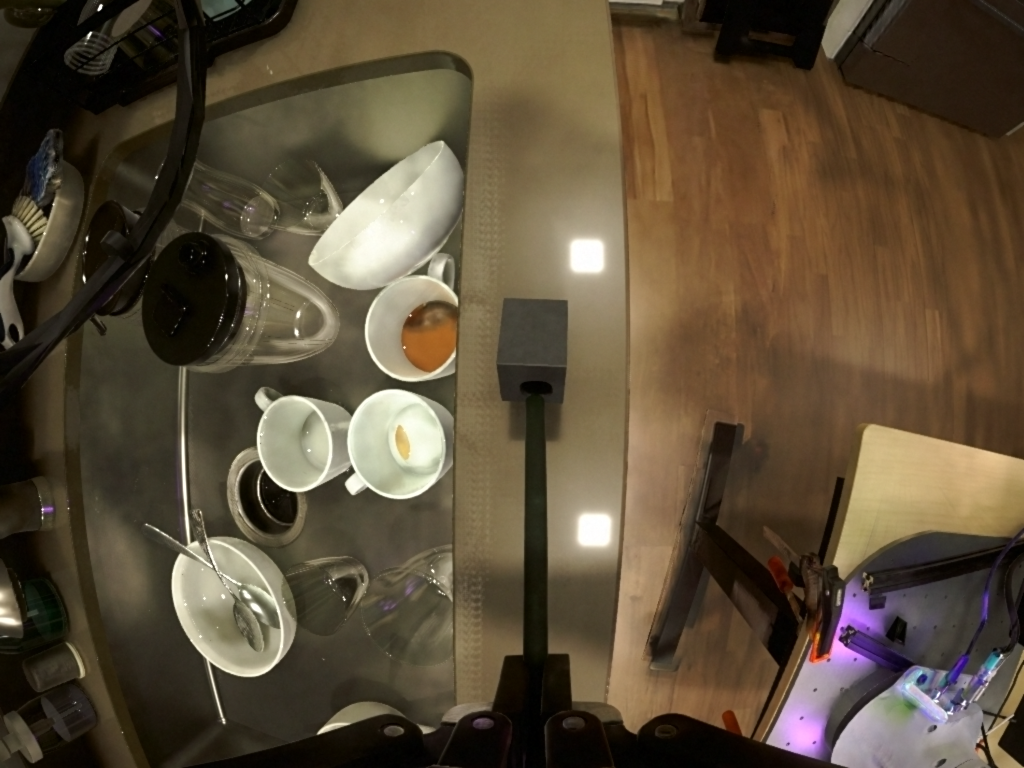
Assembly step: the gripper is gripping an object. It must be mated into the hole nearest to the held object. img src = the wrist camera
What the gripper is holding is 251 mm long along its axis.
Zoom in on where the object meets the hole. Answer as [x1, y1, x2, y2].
[490, 350, 590, 450]
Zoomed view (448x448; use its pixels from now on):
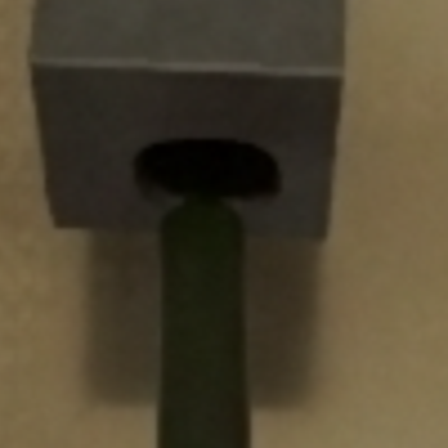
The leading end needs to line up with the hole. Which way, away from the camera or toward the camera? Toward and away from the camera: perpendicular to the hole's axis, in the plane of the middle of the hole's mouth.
toward
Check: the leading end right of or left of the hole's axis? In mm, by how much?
left, 0.2 mm
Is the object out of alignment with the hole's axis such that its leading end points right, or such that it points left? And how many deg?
left, 3°
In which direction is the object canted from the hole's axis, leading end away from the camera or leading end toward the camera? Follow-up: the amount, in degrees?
away, 12°
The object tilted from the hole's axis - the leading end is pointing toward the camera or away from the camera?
away
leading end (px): [202, 222]
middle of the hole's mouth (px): [206, 177]
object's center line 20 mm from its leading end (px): [203, 405]
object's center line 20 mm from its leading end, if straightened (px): [189, 429]
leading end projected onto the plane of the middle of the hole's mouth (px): [203, 194]
